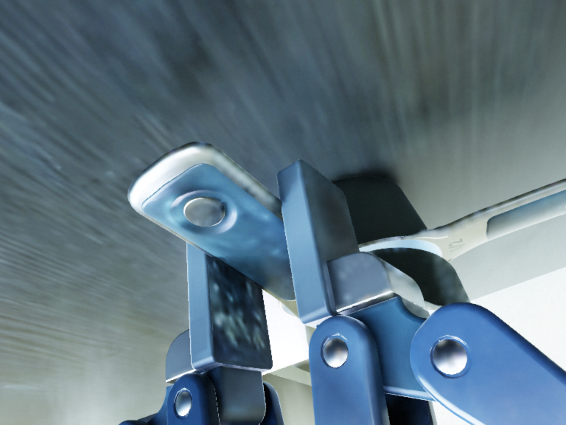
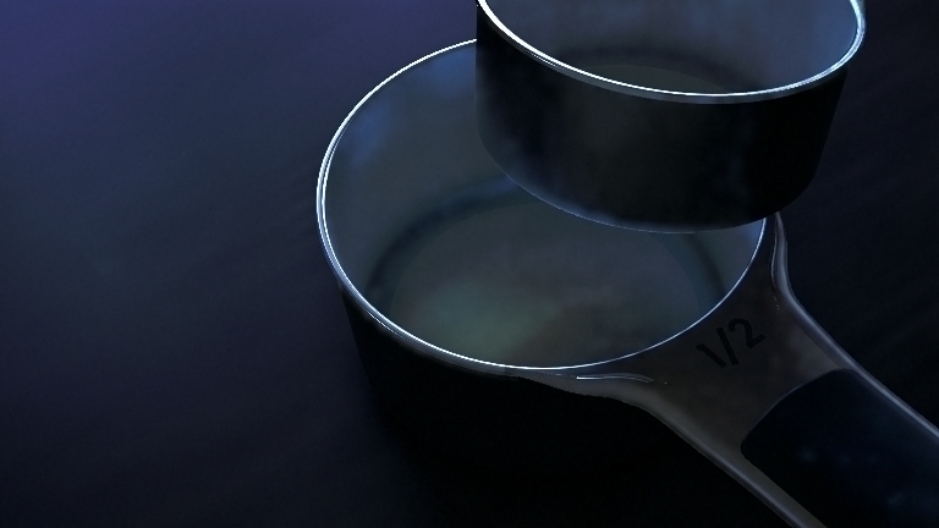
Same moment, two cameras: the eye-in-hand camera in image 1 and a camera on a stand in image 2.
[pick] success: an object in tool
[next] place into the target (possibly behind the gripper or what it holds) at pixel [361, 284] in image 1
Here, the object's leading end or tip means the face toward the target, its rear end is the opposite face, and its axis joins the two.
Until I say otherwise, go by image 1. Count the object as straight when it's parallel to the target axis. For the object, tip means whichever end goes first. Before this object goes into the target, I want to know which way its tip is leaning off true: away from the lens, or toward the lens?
Away from the lens

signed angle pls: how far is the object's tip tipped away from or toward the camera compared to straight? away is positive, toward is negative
+14°

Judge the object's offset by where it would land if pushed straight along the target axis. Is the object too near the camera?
Yes

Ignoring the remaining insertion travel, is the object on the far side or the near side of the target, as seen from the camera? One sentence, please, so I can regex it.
It is on the near side.

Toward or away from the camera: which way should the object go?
Away from the camera

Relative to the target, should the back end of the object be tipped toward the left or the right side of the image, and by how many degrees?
Toward the right side, 8 degrees

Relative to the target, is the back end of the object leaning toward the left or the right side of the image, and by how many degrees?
Toward the left side, 8 degrees

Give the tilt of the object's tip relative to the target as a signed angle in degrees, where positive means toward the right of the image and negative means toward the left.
+8°

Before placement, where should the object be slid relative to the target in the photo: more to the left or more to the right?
It should be slid more to the left.

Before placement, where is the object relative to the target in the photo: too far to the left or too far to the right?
It's too far to the right.

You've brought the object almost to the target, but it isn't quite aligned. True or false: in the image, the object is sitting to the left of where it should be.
False
